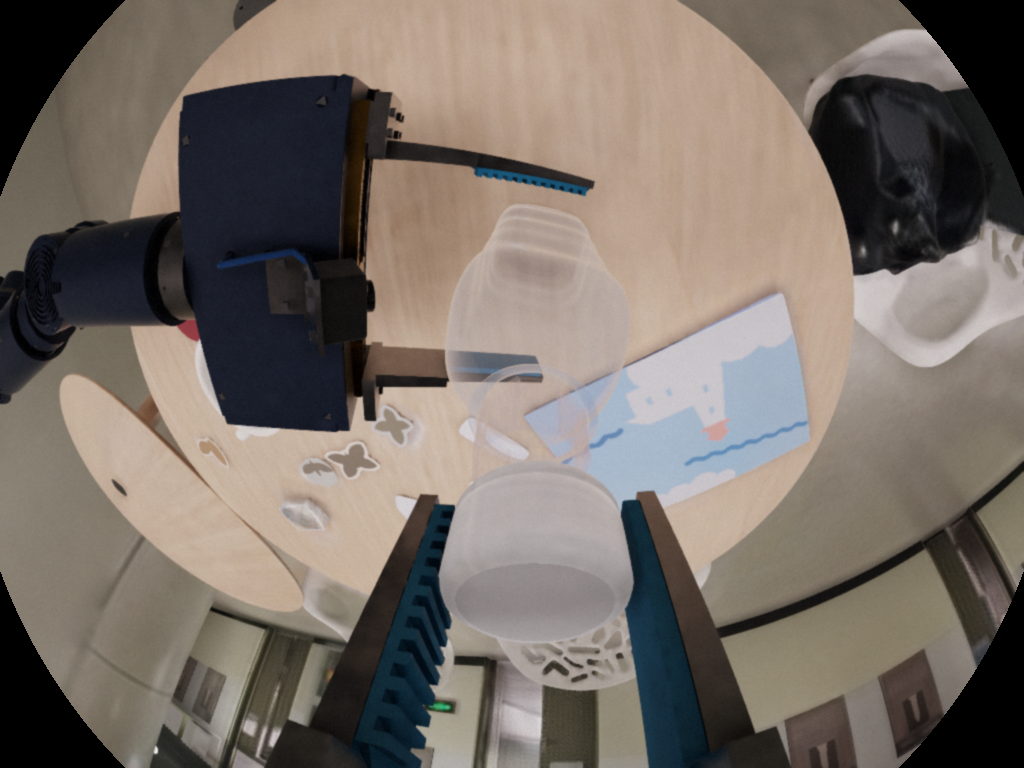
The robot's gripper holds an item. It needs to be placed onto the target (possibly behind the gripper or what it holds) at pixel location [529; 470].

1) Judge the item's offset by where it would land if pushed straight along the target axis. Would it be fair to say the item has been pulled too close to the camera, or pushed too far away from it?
pushed

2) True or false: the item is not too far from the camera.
False

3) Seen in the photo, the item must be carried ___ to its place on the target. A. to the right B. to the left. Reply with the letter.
B

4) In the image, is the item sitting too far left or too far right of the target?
Right

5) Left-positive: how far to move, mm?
2 mm

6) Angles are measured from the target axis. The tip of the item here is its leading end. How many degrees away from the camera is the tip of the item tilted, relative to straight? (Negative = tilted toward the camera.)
8.0°

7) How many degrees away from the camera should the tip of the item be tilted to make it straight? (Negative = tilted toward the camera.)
-8.0°
